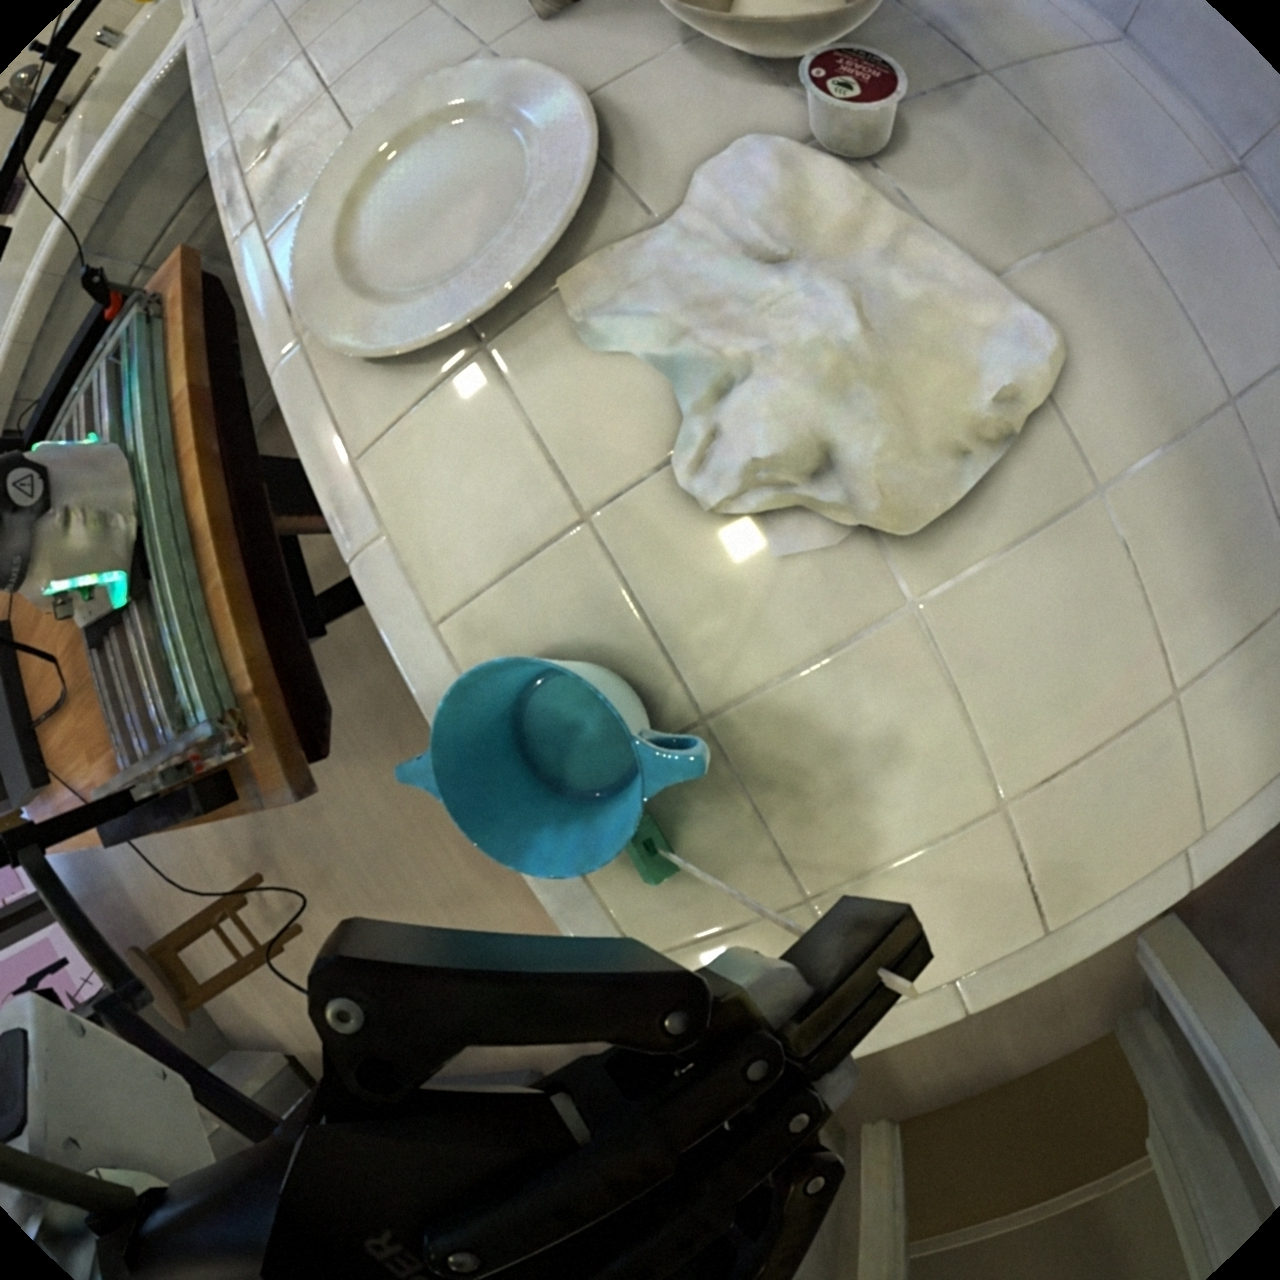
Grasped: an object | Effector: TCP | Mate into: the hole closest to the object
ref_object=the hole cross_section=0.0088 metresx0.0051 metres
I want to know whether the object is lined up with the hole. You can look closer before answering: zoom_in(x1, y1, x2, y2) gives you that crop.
zoom_in(600, 800, 700, 900)
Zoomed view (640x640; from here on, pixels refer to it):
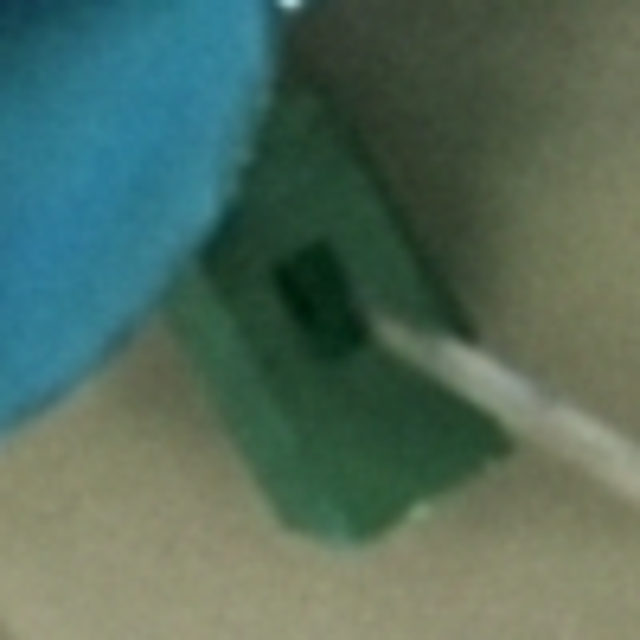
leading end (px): (371, 315)
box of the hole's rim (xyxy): [266, 233, 380, 372]
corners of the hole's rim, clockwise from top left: (266, 268), (324, 233), (380, 336), (322, 372)
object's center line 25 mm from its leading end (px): (471, 377)
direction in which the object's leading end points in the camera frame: [-0.23, 0.18, 0.96]
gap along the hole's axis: 5.4 mm
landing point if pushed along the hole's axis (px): (345, 311)
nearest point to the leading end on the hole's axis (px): (349, 306)
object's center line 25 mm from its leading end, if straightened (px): (507, 335)
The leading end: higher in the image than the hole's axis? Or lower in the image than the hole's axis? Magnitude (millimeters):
0.4 mm lower
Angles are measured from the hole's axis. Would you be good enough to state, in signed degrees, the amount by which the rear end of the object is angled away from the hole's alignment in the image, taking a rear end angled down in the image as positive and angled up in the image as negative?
+7°
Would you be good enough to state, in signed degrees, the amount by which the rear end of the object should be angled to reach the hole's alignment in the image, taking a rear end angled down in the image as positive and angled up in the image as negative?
-7°
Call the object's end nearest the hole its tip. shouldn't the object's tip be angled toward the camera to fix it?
yes
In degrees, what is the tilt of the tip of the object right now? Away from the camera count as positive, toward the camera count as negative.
+5°
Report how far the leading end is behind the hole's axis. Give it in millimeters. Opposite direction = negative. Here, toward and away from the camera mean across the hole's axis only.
1.7
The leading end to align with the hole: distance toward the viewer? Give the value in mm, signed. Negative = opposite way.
1.7
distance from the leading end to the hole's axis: 1.8 mm
